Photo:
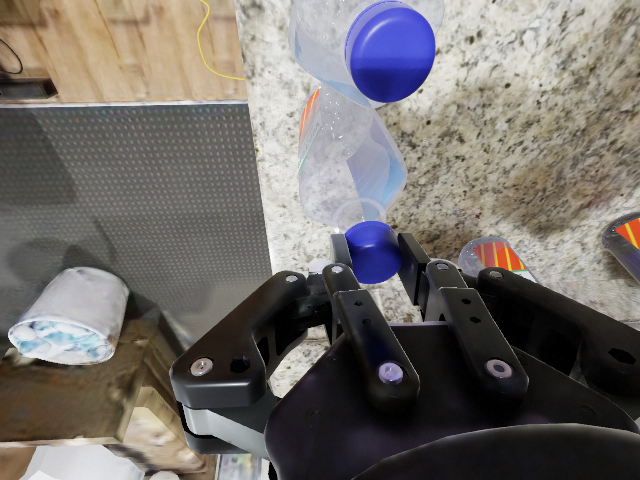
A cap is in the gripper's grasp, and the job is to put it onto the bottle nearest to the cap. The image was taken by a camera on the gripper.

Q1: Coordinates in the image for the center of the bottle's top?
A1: (362, 236)

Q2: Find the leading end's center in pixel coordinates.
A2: (368, 243)

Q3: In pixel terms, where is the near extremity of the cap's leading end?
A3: (363, 221)

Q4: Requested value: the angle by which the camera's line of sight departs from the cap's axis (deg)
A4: 41°

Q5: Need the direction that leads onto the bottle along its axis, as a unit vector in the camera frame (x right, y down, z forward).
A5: [-0.07, -0.68, 0.73]

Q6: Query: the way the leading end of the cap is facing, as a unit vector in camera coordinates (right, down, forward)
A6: [-0.03, -0.63, 0.78]

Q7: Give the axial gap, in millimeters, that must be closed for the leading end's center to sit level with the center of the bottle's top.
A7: 6.1 mm

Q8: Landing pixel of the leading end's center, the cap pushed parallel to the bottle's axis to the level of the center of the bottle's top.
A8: (366, 235)

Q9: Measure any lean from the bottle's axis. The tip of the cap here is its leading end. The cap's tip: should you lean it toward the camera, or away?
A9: toward

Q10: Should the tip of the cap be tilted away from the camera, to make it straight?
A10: No

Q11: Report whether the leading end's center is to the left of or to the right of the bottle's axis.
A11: Right

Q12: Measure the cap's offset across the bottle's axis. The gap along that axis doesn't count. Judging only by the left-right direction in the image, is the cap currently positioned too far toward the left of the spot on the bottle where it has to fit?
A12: No

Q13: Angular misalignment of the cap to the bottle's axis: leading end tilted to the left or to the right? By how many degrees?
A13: Right, 1°

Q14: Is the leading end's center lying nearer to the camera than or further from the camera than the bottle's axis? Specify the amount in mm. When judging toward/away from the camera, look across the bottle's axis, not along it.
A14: Nearer, 0.1 mm
